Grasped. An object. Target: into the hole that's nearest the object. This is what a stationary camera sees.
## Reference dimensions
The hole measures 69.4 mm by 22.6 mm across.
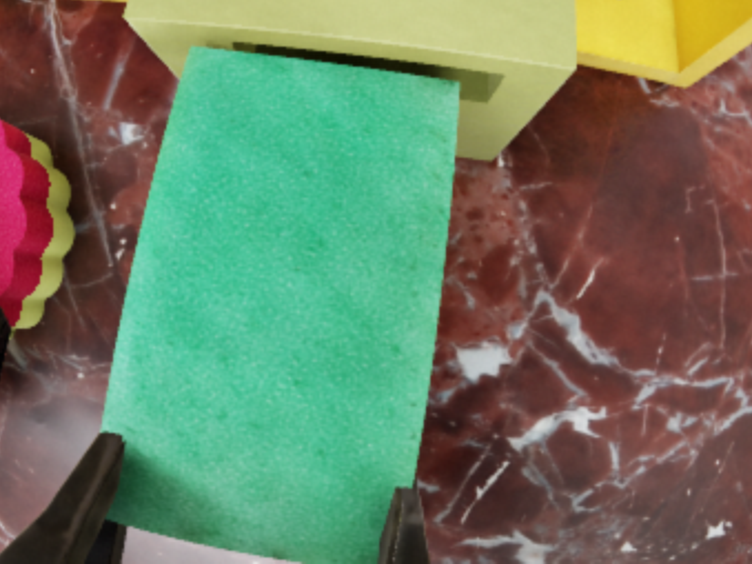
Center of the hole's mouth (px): [367, 72]
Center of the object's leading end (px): [323, 80]
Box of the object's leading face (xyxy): [190, 44, 460, 115]
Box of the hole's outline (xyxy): [230, 41, 506, 103]
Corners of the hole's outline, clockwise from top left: [230, 41], [506, 74], [488, 103], [249, 73]
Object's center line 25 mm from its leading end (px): [307, 170]
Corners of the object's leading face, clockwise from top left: [190, 44], [460, 81], [442, 115], [205, 82]
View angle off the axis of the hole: 69 degrees
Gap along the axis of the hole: 3.8 mm
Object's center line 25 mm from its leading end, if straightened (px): [307, 173]
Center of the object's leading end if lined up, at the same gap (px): [365, 86]
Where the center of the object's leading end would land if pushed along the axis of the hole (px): [325, 67]
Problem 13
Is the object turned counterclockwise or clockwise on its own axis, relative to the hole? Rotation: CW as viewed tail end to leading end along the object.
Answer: Clockwise
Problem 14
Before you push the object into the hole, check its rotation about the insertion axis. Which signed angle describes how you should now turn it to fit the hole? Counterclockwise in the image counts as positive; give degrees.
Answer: +4°
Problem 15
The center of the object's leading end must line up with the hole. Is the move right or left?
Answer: Right
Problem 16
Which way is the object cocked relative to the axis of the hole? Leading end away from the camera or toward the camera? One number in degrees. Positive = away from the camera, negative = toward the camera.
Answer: 7
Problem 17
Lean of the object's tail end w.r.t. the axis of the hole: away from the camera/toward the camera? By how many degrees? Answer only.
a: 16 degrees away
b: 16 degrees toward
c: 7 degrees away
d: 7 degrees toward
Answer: d
